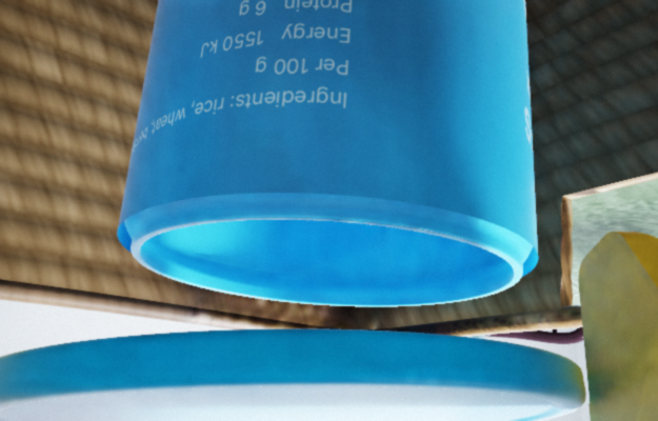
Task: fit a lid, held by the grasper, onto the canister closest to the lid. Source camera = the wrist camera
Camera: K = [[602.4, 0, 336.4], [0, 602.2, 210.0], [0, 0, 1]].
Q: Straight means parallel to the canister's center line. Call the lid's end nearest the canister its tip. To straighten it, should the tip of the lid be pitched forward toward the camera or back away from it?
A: The tip should be pitched forward toward the camera.
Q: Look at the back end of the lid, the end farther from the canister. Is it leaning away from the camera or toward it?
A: Toward it
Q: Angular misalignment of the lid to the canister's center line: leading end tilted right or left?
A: left
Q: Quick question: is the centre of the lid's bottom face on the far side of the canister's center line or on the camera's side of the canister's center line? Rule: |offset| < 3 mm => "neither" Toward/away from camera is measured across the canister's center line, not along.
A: camera's side
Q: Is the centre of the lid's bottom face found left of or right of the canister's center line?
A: left
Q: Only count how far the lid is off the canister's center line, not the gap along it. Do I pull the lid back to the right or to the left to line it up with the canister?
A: right
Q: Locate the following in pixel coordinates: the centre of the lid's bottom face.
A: (285, 391)
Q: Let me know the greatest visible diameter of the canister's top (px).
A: 393 px
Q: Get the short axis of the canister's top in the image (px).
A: 87 px
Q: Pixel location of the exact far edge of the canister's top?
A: (321, 305)
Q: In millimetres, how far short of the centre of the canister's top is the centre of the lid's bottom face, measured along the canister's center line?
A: 27.7 mm
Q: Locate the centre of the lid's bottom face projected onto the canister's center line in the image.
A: (319, 396)
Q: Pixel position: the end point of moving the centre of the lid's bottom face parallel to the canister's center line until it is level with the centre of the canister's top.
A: (297, 243)
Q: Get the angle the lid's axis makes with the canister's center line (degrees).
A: 7°
